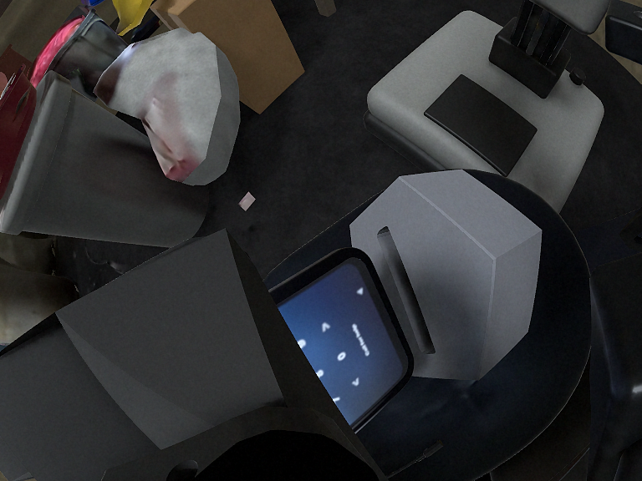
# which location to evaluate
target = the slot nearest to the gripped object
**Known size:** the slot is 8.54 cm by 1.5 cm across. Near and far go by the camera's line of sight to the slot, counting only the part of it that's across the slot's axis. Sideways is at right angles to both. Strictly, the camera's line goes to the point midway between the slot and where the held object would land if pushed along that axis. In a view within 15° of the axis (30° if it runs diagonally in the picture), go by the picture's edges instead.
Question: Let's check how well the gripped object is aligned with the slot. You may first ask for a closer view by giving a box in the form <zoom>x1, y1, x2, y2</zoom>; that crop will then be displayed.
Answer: <zoom>270, 120, 570, 420</zoom>
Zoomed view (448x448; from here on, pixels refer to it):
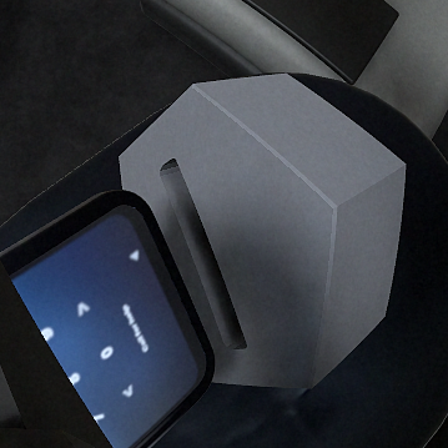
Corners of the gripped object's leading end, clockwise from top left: [128, 198], [148, 195], [219, 359], [200, 354]
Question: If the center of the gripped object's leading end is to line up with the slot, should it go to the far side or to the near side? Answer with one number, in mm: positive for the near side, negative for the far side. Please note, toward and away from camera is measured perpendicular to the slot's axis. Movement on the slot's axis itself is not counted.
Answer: -20.7
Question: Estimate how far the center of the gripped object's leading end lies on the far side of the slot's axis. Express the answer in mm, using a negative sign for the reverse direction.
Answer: -20.7
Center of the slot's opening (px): [203, 256]
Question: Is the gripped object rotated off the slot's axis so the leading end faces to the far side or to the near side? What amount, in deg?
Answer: 2 degrees to the far side
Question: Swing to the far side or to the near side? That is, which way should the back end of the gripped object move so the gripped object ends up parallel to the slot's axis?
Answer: Far side
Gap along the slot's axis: 29.8 mm
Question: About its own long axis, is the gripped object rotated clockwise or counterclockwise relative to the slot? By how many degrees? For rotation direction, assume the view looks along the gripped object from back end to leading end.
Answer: 15 degrees clockwise
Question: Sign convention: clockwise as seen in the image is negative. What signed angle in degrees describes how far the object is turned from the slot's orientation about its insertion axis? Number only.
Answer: -15
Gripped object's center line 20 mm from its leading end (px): [137, 319]
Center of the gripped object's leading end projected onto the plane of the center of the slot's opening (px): [238, 255]
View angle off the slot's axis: 53 degrees
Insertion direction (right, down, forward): [0.89, -0.23, 0.40]
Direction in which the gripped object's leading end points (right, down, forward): [0.76, -0.43, 0.49]
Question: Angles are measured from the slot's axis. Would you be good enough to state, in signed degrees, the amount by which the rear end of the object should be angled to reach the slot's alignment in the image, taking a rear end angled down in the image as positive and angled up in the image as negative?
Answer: -15°
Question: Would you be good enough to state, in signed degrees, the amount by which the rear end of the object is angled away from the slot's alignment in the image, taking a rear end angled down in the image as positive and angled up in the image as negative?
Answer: +15°
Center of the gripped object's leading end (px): [178, 284]
